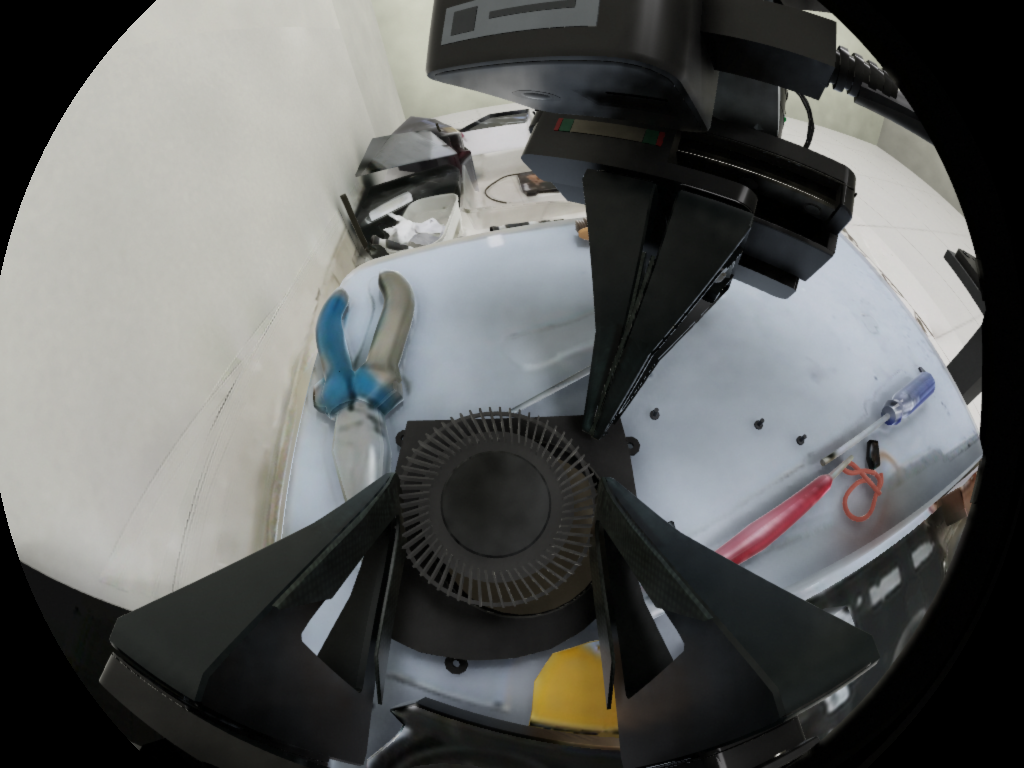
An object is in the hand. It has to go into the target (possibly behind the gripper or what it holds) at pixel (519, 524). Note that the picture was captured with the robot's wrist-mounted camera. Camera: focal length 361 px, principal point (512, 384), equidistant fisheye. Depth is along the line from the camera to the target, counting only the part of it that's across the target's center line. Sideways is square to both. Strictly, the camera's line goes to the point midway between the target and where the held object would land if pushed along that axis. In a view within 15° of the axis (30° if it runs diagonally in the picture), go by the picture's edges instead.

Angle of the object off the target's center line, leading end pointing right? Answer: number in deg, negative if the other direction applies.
-4.4
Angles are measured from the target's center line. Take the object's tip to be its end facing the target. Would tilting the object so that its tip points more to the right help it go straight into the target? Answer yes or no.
yes
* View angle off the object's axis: 8.8 deg
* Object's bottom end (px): (496, 505)
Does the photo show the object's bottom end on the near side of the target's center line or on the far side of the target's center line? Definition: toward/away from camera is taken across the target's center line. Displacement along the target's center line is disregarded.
Far side
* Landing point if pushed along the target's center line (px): (504, 517)
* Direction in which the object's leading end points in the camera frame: [-0.02, 0.47, 0.88]
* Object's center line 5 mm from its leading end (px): (495, 502)
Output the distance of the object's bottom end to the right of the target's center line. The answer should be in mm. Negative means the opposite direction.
-2.9
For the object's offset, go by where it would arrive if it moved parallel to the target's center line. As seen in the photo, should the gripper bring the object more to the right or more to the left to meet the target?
It should bring it more to the right.
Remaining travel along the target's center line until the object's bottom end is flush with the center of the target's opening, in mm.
Hard to tell when looking along the axis: probably 7 to 20 mm. A side view would help.
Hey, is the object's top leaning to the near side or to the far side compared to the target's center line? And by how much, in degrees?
10.4 deg to the near side
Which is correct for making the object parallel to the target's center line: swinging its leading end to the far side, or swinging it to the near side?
Near side
